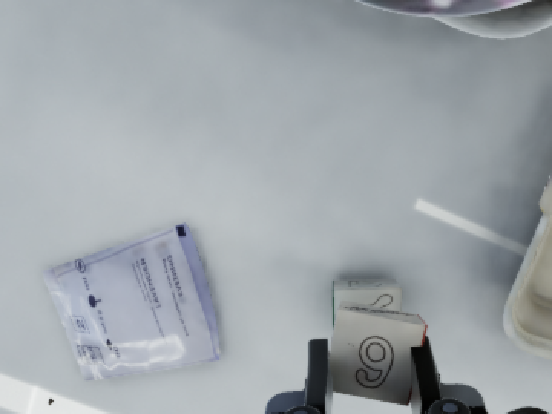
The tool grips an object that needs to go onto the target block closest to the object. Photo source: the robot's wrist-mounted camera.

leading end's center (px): (371,343)
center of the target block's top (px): (367,321)
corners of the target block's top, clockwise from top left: (331,289), (402,287), (401,352), (333,353)
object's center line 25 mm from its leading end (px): (374,355)

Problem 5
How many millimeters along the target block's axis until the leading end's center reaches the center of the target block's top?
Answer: Hard to tell when looking along the axis: roughly 18 to 43 mm. A side view would help.
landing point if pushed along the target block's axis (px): (367,322)

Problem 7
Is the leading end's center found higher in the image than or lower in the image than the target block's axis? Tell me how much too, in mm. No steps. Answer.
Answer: lower, 0.7 mm

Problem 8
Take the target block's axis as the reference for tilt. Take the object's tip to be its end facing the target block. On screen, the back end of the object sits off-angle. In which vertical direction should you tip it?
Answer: Down

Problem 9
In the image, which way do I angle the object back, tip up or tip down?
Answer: Tip up

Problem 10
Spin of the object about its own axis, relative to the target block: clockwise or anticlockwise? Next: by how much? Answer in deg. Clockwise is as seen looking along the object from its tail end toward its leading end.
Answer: clockwise, 12.2°

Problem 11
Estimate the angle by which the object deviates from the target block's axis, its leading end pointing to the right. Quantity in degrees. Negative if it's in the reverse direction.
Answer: +0.8

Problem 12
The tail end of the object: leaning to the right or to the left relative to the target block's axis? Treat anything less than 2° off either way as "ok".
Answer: ok
